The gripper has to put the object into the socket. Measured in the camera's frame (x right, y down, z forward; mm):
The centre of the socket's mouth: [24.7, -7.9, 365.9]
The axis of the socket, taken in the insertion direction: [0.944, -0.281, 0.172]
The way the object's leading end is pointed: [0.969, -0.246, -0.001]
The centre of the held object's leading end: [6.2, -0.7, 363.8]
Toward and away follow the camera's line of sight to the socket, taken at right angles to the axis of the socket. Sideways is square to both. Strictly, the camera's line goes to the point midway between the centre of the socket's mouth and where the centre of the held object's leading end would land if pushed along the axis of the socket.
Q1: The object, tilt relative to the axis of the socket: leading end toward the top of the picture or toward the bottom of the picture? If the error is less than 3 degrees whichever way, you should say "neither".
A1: neither
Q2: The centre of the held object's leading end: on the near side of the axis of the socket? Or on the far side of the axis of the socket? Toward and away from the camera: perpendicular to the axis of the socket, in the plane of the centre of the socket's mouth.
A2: Far side
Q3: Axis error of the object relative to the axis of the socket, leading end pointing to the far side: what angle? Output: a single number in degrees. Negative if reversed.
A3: -10
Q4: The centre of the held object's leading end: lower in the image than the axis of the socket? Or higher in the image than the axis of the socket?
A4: Lower
